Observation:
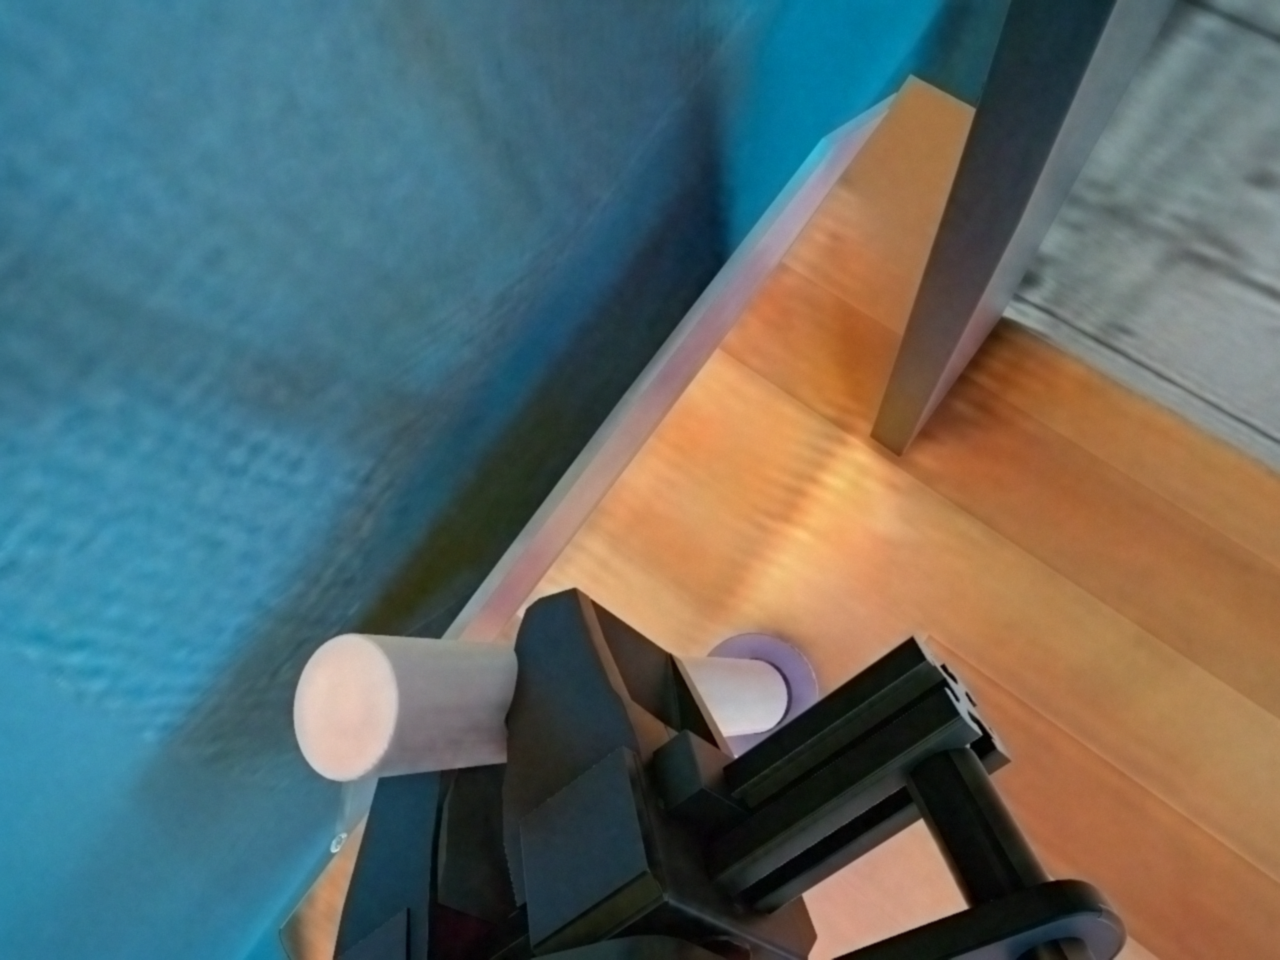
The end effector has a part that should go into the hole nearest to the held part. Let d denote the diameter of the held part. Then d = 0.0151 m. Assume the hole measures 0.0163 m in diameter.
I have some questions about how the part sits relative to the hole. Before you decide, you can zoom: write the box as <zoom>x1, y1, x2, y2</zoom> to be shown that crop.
<zoom>710, 630, 880, 800</zoom>
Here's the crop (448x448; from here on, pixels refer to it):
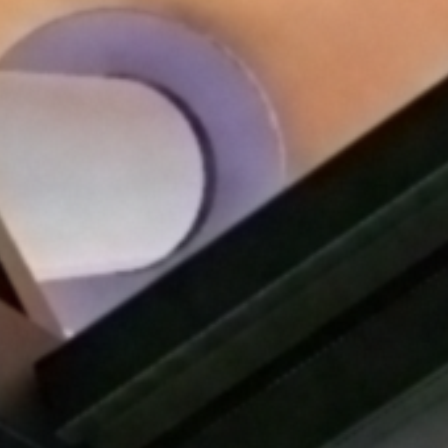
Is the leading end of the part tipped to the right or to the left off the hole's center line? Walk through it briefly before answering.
Leading end at (116, 173)
10 mm back along its center line: (68, 175)
If it were straight, that would be at (107, 178)
The difference has a component of 39.4 px to the left
At about 12.97 px/mm, that's 39.4 / 12.97 = 3.0 mm
Its back end leans asin(3.0 / 10) = 17° that way, so its leading end points to the right
Final answer: Right
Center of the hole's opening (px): (117, 172)
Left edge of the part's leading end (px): (30, 172)
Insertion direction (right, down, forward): [0.19, 0.19, 0.96]
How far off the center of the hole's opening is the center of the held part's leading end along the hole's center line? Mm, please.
Hard to tell when looking along the axis: roughly 0 to 19 mm. A side view would settle it.
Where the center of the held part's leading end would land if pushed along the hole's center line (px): (120, 171)
